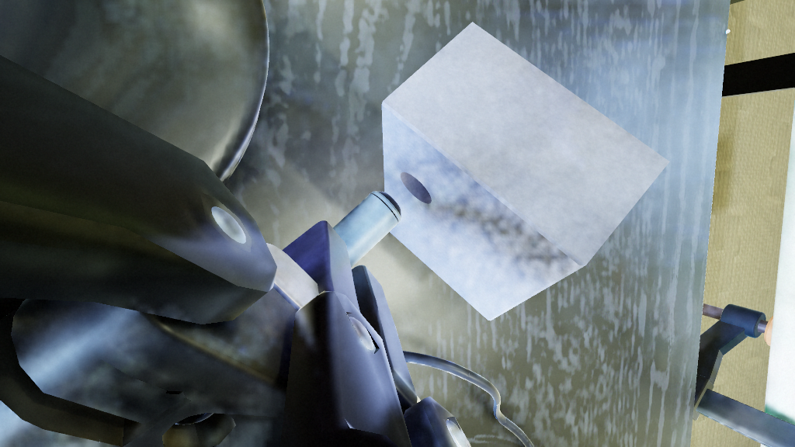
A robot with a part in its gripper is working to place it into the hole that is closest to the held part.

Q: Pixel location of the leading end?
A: [392, 200]
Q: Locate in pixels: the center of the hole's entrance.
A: [415, 188]
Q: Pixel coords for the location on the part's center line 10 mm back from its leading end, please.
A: [360, 230]
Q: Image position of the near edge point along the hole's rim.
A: [421, 183]
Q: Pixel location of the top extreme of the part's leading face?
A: [380, 186]
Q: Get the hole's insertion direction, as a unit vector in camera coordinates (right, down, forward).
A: [0.68, -0.68, 0.25]
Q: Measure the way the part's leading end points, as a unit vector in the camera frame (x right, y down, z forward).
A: [0.71, -0.67, 0.21]
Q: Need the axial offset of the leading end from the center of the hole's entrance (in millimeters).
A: 7.5
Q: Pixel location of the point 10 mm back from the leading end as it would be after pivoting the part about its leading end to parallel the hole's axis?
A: [361, 230]
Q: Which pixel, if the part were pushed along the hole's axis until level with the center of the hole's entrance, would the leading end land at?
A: [415, 178]
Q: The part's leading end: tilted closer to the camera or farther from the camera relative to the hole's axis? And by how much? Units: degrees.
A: 3 degrees closer
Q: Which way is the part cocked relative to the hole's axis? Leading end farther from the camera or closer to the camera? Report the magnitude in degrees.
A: 3 degrees closer
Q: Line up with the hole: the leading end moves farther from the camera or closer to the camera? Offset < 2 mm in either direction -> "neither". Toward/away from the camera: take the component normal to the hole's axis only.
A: Farther
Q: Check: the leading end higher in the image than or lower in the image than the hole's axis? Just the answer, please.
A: Higher
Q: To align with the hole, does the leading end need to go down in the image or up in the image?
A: Down
